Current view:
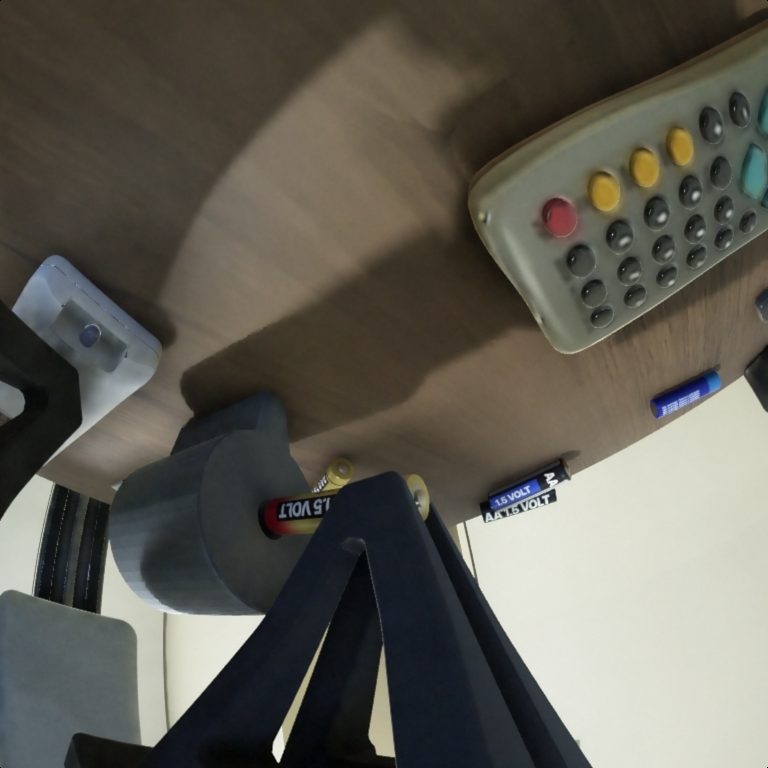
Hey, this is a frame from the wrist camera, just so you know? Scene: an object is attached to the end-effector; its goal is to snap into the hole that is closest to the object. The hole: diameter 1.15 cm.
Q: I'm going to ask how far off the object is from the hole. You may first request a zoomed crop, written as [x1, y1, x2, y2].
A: [230, 450, 360, 580]
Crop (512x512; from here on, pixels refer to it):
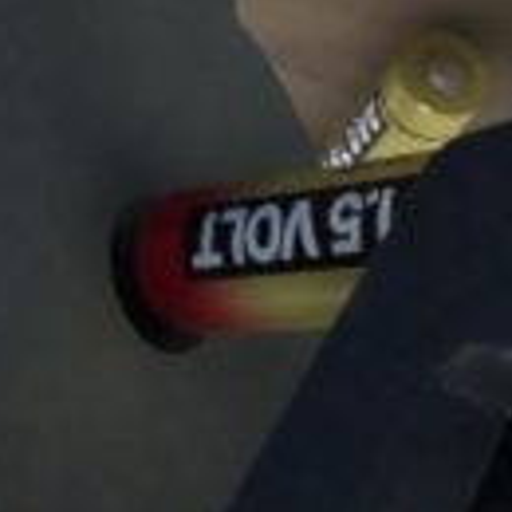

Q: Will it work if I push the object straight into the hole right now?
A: Not yet. Swing the object's back end 5° toward the top of the picture and 13° away from the viewer, pivoting on its leading end. Move the object 1.9 mm toward the viewer. Then slide it straight in.
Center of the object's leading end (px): [190, 261]
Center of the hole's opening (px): [164, 273]
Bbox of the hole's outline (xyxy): [109, 192, 215, 355]
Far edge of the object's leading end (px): [242, 251]
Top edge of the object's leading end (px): [176, 189]
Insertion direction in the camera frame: [-0.91, 0.34, 0.25]
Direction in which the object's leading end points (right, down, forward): [-0.83, 0.29, 0.48]
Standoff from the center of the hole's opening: 1.0 mm
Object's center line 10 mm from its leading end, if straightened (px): [307, 234]
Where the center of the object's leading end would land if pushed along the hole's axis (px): [178, 263]
